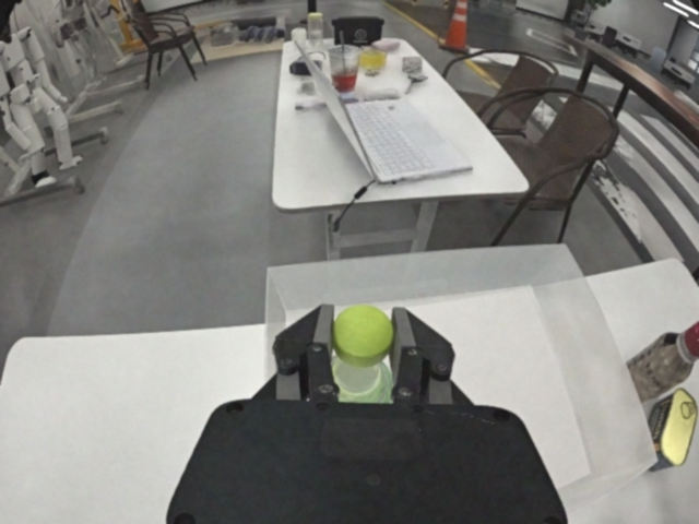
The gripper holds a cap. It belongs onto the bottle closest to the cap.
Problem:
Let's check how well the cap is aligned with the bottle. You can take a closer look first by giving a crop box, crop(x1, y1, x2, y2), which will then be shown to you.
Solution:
crop(300, 310, 410, 420)
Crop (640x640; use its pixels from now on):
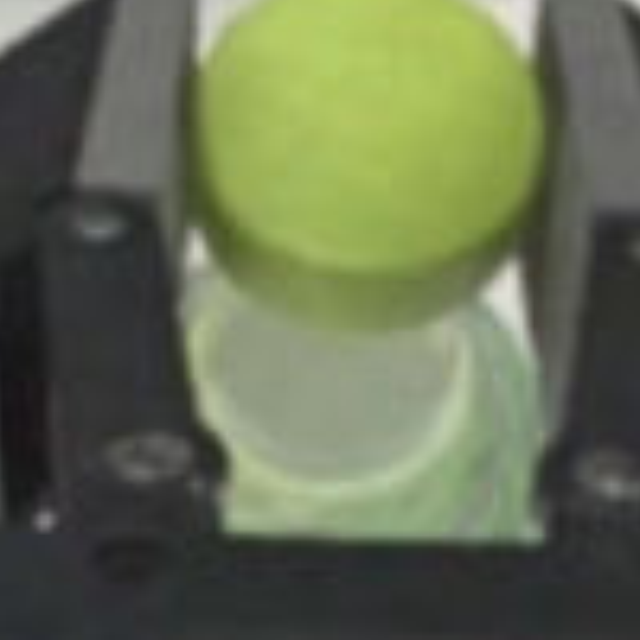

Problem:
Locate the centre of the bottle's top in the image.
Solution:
(334, 329)

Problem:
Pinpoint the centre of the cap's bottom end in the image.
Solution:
(360, 177)

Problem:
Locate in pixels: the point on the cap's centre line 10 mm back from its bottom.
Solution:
(366, 124)

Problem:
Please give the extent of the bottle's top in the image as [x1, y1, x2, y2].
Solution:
[206, 213, 461, 450]

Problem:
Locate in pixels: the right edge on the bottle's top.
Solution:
(464, 343)

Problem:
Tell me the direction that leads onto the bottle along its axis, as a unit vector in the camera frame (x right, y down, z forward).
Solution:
[-0.02, 0.62, 0.78]

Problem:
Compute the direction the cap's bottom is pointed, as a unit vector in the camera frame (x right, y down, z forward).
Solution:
[-0.02, 0.63, 0.78]

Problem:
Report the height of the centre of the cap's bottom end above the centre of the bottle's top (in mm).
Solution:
30.2 mm

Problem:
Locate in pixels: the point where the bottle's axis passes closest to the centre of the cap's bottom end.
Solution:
(348, 206)

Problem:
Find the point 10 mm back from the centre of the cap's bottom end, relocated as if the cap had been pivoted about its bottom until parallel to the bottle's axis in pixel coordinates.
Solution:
(366, 126)

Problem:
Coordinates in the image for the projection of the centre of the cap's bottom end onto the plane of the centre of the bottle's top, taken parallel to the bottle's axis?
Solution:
(344, 303)

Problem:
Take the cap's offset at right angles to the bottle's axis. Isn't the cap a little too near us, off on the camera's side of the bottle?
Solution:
No

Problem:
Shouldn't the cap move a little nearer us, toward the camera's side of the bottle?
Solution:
Yes

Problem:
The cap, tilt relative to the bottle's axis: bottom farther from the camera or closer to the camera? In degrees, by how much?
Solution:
closer, 1 degree
